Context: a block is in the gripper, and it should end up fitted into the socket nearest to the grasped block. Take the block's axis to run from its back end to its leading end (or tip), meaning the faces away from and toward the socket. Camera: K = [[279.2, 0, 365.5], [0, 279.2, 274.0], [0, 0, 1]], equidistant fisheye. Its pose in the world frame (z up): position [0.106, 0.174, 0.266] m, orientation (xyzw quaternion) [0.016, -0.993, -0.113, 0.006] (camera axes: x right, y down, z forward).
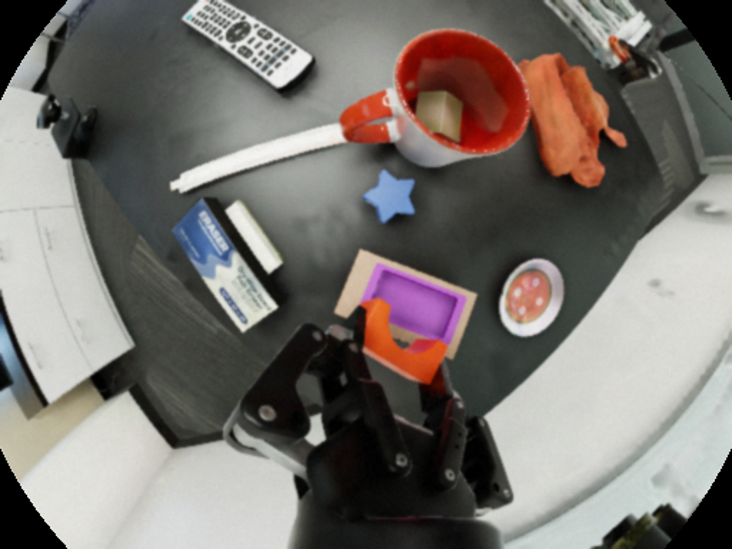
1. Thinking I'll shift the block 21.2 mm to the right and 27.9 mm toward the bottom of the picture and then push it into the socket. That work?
No. That move goes the wrong way. Swing the block's back end 27° to the left, pivoting on its leading end. Twist it 10° anticlockwise, as seen from its back end. Move the block 21.2 mm to the right and 27.9 mm toward the top of the picture. Then slide it straight in.
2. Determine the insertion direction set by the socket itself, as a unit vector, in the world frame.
[-0.12, 0.37, -0.92]
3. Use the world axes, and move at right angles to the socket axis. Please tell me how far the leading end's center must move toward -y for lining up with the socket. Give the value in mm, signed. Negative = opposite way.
27.4
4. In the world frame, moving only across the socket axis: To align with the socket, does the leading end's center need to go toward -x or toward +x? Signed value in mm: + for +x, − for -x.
-20.3
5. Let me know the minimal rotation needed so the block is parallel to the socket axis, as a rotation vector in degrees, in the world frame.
[-3, 25, 10]
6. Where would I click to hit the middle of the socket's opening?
(413, 303)
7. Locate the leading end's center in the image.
(385, 341)
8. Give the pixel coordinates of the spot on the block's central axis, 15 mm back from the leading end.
(395, 342)
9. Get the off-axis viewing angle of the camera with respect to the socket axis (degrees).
5
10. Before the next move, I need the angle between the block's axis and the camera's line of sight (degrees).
25
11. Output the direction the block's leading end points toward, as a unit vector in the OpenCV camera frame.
[-0.36, 0.18, 0.92]
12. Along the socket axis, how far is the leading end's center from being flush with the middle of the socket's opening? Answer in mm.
Can't tell exactly when looking along the axis: probably 8 to 31 mm. A side view would help.
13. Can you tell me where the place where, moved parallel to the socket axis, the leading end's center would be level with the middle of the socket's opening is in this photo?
(386, 339)
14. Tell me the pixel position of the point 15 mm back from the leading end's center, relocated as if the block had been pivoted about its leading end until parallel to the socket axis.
(385, 343)
